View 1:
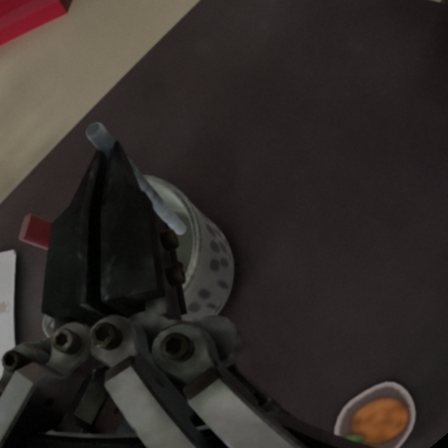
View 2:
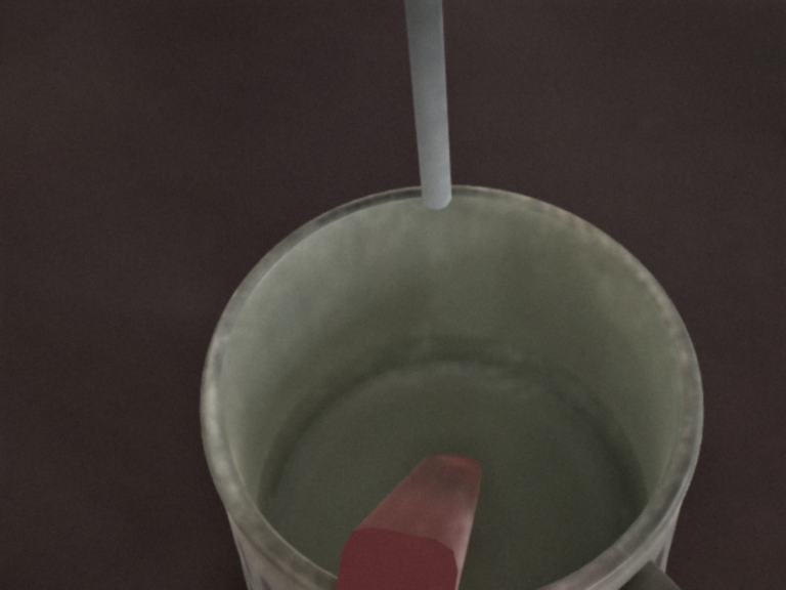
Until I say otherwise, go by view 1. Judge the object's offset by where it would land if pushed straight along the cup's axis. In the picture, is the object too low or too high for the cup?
It's too high in the picture.

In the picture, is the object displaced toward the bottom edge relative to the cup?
No

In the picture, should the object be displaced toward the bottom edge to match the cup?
Yes

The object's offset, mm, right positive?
39 mm

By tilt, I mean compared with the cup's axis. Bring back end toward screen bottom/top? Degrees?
Toward screen bottom, 2°
